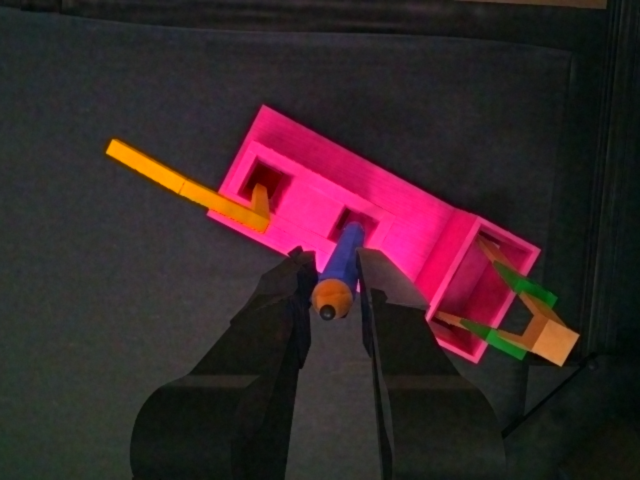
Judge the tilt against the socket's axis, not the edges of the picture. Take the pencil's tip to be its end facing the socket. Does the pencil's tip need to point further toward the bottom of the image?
No
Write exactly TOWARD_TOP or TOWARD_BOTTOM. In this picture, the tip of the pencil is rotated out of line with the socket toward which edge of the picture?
TOWARD_BOTTOM
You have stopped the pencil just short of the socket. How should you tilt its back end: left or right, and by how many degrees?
Right, 10°
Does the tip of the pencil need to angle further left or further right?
Further left
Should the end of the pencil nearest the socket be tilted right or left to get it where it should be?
left
